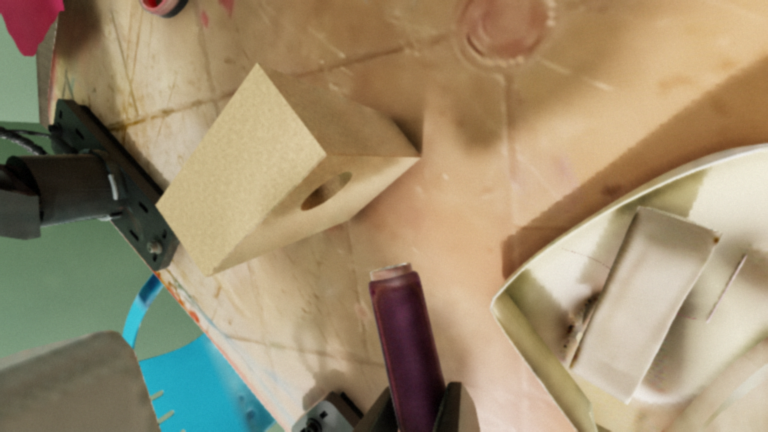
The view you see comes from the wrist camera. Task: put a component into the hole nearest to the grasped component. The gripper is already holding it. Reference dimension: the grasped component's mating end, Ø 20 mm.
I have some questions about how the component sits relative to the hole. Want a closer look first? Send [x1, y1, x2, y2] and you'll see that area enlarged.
[280, 72, 640, 432]
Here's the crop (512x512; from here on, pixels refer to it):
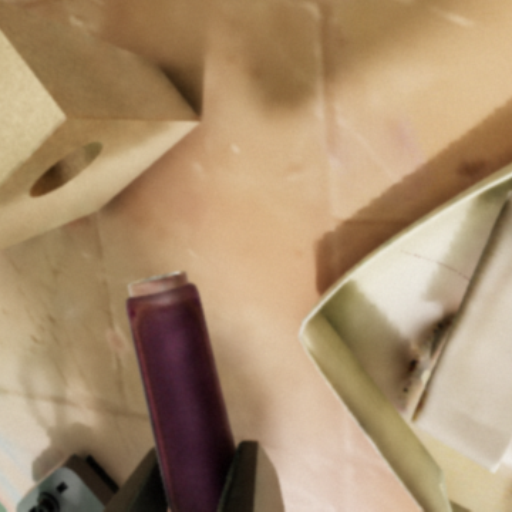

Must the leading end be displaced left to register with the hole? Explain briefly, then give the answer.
Leading end at (157, 277), hole at (67, 170)
Gap along the axis ≈ 38.0 mm
Pushed straight in, it lands at (73, 165)
Its miss has a component of 7.3 px right
Scale that way ≈ 3.66 px/mm
Offset = 7.3 / 3.66 = 2.0 mm
Answer: yes

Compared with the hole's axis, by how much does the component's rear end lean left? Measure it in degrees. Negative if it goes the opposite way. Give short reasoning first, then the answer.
Leading end at (157, 277)
50 mm back along its center line: (201, 470)
If it were straight, that would be at (274, 433)
The difference has a component of 81.2 px left
At about 3.95 px/mm, that's 81.2 / 3.95 = 20.6 mm
Its rear end leans asin(20.6 / 50) = 24° that way, so its leading end points right
Answer: +24
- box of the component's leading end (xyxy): [127, 270, 186, 284]
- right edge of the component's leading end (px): (186, 270)
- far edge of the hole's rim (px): (73, 178)
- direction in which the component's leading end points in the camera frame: [-0.22, -0.97, 0.10]
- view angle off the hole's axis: 75°
